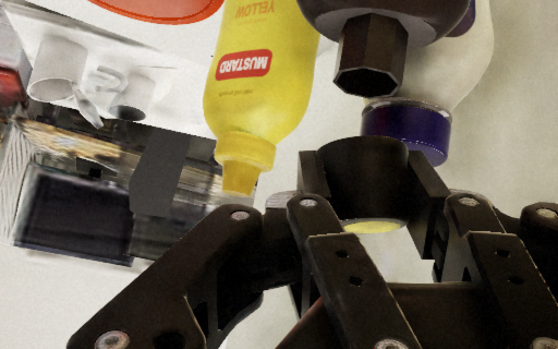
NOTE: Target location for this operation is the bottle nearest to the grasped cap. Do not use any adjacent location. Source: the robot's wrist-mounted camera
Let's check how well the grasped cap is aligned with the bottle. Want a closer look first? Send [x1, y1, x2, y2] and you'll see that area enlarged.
[200, 30, 470, 300]
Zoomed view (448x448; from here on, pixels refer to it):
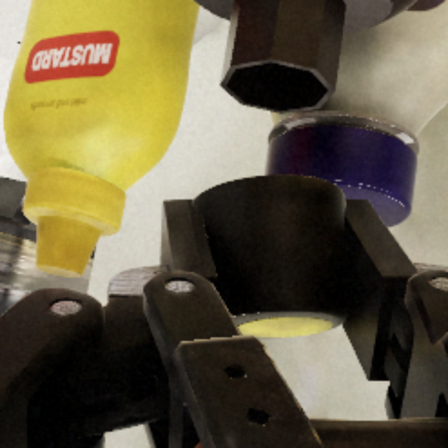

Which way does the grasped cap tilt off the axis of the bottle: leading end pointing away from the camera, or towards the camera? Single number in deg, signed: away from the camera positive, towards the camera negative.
1

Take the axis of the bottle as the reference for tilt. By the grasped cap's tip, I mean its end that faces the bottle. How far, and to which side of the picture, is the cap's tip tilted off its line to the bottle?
11° to the left

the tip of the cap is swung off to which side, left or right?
left

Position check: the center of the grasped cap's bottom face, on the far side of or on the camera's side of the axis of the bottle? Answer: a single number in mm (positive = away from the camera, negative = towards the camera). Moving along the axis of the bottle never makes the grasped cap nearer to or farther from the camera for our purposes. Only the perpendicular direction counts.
-8

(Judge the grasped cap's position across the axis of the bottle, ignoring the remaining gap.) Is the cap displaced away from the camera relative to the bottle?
No

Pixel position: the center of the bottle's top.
(276, 88)

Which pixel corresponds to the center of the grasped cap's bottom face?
(266, 203)

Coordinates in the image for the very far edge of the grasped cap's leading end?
(262, 227)

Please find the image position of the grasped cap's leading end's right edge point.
(344, 199)

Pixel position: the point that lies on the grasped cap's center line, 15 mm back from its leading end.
(271, 272)

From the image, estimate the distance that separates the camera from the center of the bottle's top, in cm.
19.2 cm

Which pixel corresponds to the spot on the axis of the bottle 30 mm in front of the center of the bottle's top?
(258, 210)

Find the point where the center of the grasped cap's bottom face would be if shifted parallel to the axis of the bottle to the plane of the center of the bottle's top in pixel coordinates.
(285, 71)
